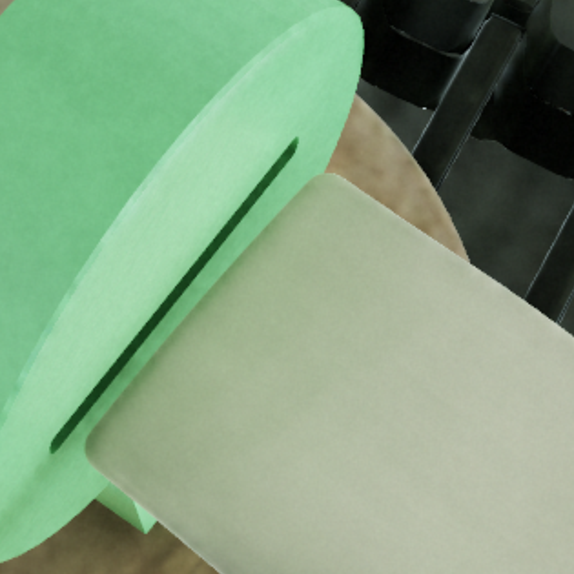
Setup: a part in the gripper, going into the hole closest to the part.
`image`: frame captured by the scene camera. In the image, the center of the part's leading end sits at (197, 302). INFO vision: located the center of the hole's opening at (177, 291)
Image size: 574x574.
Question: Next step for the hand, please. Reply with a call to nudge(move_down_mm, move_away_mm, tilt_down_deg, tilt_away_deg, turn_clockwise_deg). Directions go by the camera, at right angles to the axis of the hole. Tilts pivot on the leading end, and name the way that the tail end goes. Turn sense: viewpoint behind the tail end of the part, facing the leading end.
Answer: nudge(0.3, 0.0, -3, 2, 3)
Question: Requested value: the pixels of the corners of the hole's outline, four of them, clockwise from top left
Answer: (299, 132), (297, 150), (50, 458), (48, 443)
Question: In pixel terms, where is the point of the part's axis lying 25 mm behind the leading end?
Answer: (326, 400)
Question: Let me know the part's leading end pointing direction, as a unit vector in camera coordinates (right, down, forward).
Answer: [-0.78, -0.58, 0.23]
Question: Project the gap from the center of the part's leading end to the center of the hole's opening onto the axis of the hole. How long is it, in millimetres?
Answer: 4 mm
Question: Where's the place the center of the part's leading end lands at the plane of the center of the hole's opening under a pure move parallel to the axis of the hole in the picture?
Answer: (178, 290)
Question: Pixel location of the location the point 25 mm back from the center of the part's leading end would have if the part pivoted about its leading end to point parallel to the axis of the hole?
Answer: (332, 394)
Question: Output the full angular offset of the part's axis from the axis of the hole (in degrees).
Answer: 3
